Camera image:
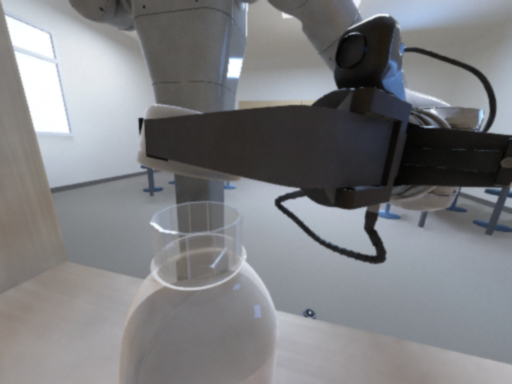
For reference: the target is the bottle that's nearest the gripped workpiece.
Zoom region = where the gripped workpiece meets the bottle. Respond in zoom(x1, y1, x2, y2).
zoom(130, 130, 300, 300)
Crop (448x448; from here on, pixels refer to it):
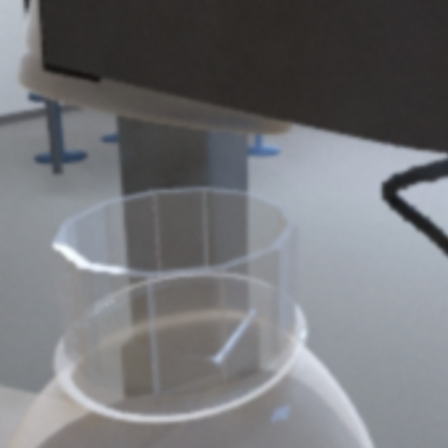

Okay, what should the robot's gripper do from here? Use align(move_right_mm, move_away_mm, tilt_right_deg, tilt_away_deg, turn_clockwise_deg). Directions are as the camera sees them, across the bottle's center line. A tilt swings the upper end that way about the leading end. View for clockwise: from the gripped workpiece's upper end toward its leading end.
align(1.7, -8.4, -11, -3, 0)
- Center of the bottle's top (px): [183, 222]
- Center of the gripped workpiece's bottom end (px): [166, 107]
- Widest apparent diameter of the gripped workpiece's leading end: 279 px
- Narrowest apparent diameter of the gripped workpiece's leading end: 28 px
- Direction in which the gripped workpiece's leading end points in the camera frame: [-0.20, 0.97, 0.15]
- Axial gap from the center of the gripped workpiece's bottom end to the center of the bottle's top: 17 mm
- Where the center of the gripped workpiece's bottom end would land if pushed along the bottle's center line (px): [171, 205]
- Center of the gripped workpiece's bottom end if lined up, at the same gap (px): [178, 116]
